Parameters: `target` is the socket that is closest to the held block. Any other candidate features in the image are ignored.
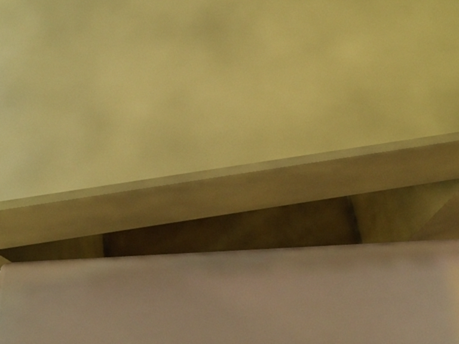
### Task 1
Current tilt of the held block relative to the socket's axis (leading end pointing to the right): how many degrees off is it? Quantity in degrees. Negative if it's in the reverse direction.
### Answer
6
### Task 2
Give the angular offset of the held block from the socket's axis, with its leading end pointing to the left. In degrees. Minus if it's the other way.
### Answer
-6
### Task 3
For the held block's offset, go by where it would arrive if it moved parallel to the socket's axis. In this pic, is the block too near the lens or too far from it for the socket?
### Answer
Too near
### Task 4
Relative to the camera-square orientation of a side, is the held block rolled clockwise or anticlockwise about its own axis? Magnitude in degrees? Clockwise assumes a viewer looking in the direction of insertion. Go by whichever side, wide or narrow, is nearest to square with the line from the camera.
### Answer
0°
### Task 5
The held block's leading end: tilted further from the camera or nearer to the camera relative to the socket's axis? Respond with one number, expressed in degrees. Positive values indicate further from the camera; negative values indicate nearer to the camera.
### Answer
0
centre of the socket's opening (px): [238, 268]
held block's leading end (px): [237, 294]
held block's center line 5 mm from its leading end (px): [238, 323]
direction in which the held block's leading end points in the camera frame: [-0.05, -0.92, 0.39]
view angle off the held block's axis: 79°
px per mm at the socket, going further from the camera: 1.3
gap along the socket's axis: 4.7 mm
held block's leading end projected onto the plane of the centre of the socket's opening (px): [233, 267]
